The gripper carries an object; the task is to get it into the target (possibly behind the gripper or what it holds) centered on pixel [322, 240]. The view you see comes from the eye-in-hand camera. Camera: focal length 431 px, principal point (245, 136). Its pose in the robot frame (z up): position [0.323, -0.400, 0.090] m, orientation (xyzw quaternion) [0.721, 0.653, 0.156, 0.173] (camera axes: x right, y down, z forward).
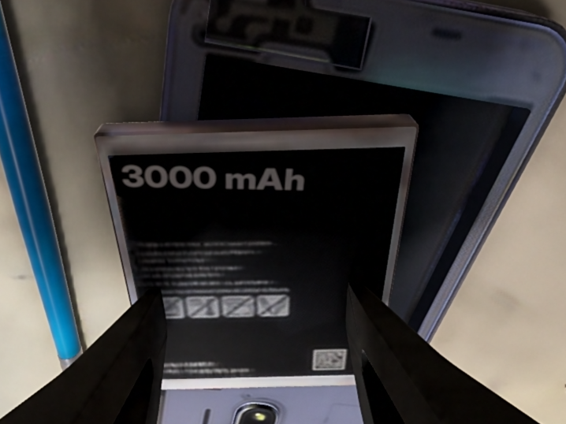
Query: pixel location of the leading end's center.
(258, 266)
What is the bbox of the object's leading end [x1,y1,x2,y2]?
[99, 112, 411, 373]
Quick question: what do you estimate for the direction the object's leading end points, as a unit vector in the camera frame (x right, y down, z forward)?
[0.00, -0.46, 0.89]
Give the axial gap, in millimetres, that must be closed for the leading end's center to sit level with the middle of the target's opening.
0.3 mm
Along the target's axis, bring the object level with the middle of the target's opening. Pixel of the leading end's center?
(258, 265)
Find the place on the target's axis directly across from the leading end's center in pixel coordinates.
(323, 241)
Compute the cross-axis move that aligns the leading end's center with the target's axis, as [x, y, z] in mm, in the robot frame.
[-6.3, 15.6, 0.0]
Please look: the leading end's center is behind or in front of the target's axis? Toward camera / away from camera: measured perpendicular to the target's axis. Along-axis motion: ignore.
Behind
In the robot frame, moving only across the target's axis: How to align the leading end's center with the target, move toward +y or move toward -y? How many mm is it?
+y, 15.6 mm
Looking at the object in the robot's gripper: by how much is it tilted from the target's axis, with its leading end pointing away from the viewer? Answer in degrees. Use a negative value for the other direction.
0
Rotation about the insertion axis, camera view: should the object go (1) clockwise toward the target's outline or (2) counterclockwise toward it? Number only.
1
